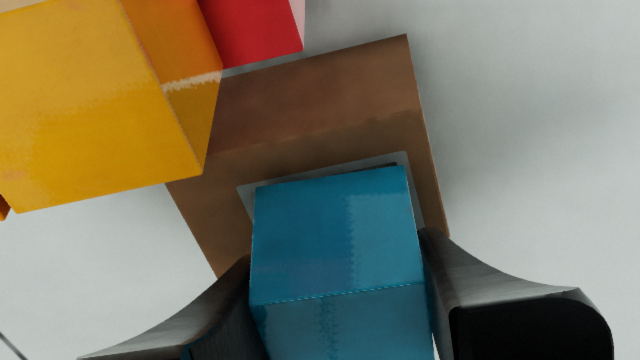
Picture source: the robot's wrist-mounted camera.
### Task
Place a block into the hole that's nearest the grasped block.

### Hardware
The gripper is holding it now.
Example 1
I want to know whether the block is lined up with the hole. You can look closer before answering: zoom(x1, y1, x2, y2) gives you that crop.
zoom(120, 40, 440, 360)
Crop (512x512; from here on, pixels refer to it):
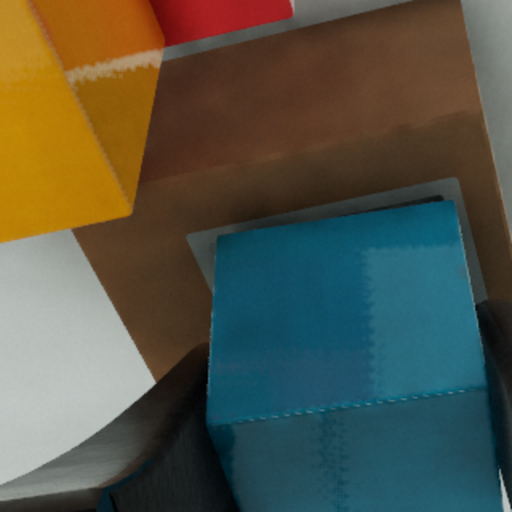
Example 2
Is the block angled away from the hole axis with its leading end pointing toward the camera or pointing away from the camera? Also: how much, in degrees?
Toward, 1.1 degrees
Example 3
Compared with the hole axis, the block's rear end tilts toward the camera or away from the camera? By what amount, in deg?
Away, 1.1 degrees
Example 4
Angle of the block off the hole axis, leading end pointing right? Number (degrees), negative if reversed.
-1.5
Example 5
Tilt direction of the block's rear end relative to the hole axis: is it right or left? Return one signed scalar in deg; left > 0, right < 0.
-1.5
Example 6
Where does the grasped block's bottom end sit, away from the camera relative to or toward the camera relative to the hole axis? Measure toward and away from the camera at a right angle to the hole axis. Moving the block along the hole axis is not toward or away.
Toward
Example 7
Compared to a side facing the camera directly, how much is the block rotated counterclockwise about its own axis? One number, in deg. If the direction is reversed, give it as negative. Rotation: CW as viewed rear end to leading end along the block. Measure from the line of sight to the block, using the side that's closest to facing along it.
6.0
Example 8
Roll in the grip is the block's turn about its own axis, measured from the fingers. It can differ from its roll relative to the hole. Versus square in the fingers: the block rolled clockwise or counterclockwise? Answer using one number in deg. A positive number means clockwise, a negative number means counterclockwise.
0.5
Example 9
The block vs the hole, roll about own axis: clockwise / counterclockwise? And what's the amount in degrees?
Clockwise, 5.4 degrees
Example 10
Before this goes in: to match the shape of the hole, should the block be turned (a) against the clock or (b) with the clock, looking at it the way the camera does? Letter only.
a
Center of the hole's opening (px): (353, 303)
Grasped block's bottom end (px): (352, 299)
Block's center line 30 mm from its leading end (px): (362, 438)
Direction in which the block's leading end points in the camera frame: [-0.03, -0.66, 0.75]
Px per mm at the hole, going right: 5.6
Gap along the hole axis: 2.5 mm
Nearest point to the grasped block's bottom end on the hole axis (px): (353, 313)
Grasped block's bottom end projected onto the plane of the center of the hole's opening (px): (352, 289)
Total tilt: 1.8 degrees
